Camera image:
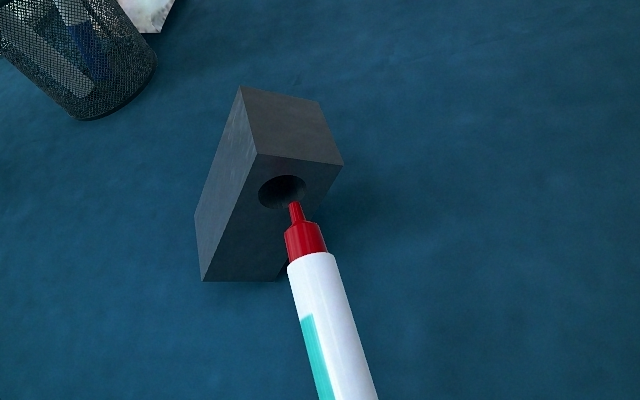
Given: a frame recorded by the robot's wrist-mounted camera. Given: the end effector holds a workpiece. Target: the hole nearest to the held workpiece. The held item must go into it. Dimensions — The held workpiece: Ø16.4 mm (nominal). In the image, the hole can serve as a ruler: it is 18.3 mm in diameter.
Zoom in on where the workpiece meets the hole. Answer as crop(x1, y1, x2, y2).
crop(190, 100, 470, 380)
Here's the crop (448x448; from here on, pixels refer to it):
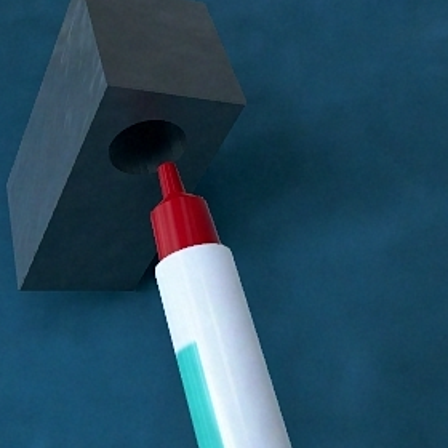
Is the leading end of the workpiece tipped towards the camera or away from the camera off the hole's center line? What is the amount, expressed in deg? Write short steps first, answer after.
Leading end at [166, 166]
50 mm back along its center line: [228, 388]
If it were straight, that would be at [228, 372]
The difference has a component of 20.0 px away from the camera
At about 2.1 px/mm, that's 20.0 / 2.1 = 9.5 mm
Its tail end leans asin(9.5 / 50) = 11° that way, so its leading end points towards the camera
Final answer: towards, 11 degrees
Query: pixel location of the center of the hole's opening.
[147, 148]
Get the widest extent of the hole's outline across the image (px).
80 px
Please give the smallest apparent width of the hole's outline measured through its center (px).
52 px
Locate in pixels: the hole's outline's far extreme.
[155, 172]
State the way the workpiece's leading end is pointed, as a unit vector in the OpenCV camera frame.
[-0.26, -0.85, 0.46]
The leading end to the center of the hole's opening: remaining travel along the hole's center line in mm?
6.5 mm
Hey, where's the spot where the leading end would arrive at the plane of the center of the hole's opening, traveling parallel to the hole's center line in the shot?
[160, 145]
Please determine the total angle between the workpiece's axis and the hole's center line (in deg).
11 degrees
